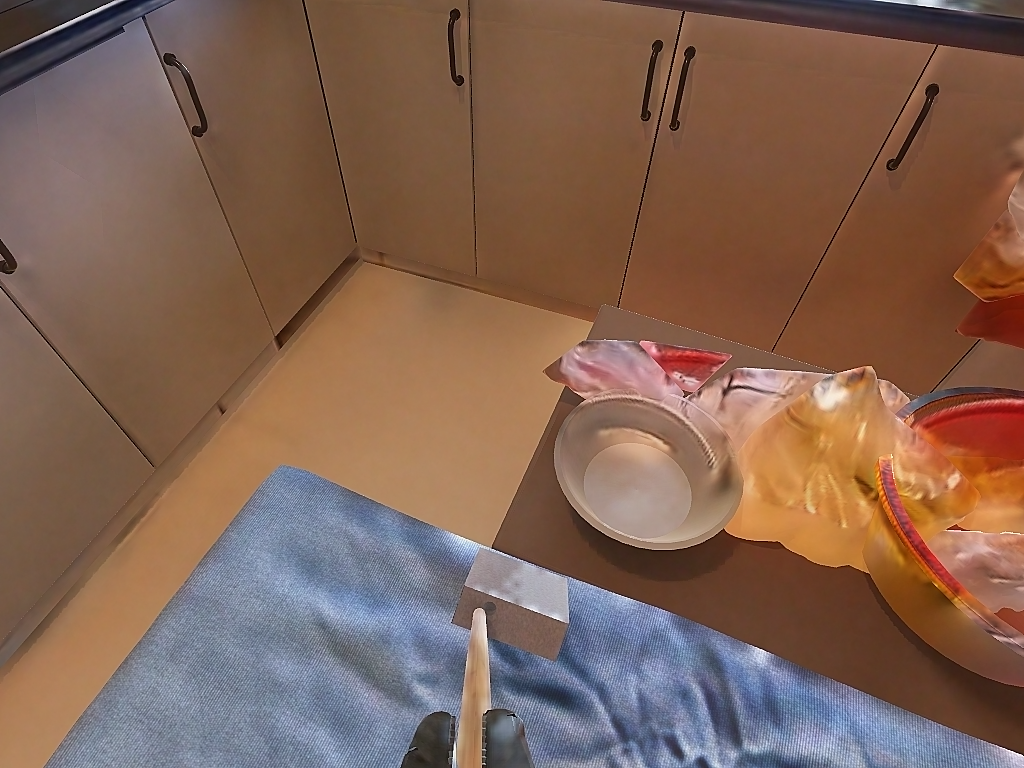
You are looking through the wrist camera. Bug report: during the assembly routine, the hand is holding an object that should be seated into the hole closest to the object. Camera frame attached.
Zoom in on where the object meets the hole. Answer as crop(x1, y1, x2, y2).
crop(450, 580, 550, 680)
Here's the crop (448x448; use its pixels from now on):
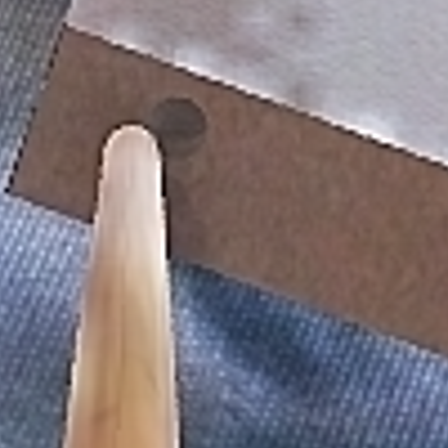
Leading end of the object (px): (131, 152)
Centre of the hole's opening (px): (176, 128)
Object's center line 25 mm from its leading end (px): (130, 192)
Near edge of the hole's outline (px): (185, 98)
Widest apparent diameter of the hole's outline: 64 px
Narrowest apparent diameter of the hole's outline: 62 px
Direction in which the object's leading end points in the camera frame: [-0.05, 0.22, 0.98]
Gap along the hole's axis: 7.0 mm
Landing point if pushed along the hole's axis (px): (139, 125)
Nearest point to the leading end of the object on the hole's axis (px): (169, 155)
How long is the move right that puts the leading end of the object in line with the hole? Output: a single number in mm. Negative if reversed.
+3.9
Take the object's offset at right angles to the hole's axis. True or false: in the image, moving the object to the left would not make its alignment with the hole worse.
False
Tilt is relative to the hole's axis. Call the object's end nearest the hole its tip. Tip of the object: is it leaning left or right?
Left.
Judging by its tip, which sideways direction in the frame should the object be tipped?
Right
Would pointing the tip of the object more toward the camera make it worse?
No
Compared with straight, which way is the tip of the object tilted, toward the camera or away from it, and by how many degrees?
Away from the camera, 16°
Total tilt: 16 deg
